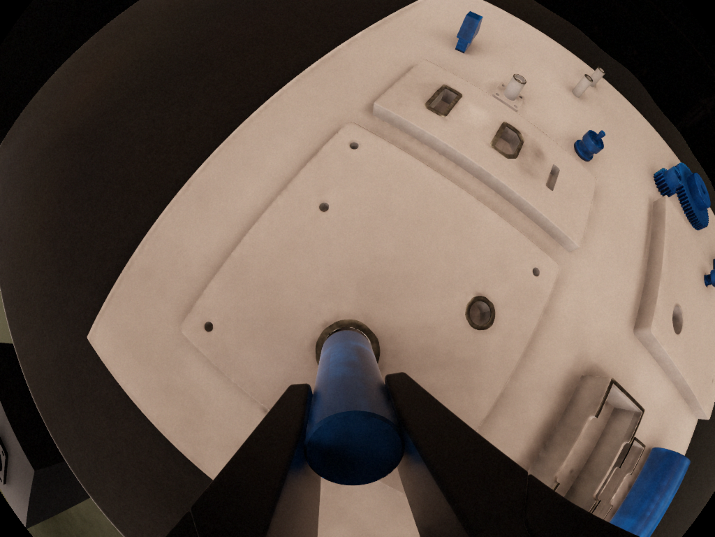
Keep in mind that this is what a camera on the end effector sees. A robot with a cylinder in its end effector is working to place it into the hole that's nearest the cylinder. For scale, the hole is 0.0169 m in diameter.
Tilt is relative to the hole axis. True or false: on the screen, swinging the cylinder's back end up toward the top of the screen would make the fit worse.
False
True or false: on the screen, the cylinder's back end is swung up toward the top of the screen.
False
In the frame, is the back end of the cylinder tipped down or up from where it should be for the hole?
down
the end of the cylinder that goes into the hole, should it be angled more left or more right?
right
